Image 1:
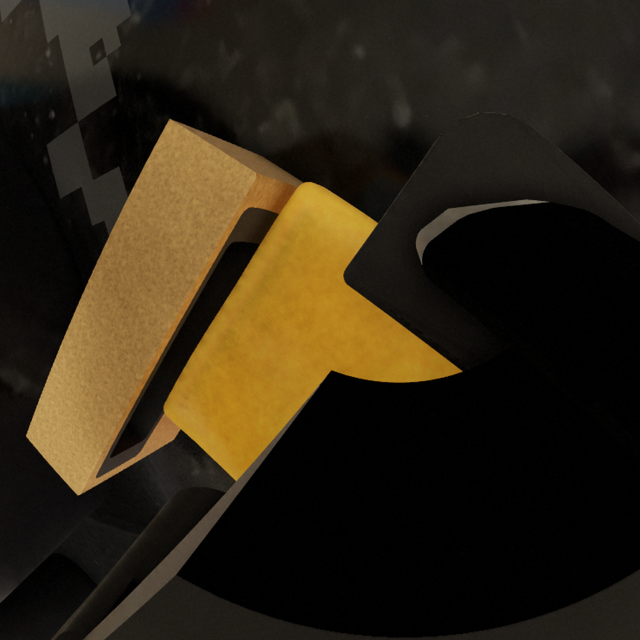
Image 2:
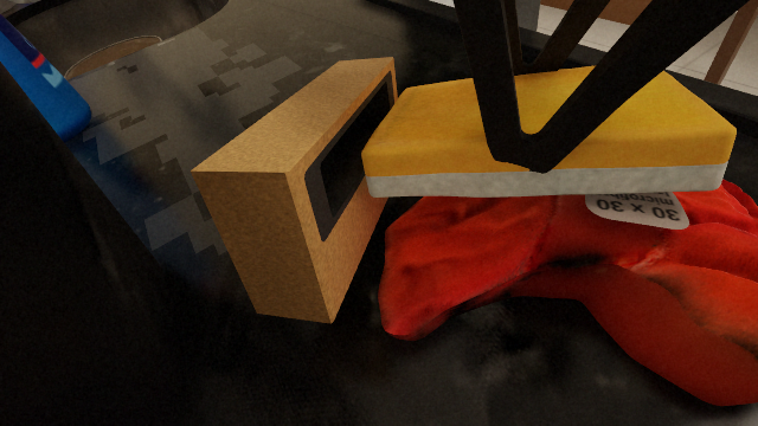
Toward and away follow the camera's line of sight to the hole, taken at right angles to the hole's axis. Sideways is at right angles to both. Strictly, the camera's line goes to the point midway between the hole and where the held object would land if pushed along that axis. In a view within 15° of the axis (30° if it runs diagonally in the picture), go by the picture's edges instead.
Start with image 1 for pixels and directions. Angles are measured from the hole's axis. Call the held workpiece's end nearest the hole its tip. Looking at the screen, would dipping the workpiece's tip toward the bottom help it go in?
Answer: Yes
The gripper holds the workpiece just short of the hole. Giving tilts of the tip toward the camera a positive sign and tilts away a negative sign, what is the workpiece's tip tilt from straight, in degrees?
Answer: -3.4°
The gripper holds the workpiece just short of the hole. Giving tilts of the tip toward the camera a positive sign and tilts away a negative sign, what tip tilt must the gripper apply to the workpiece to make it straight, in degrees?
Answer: +3.4°
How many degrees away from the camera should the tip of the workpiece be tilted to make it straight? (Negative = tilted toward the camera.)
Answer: -3.4°
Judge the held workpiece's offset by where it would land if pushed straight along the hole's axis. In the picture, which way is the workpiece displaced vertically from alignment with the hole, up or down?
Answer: Up
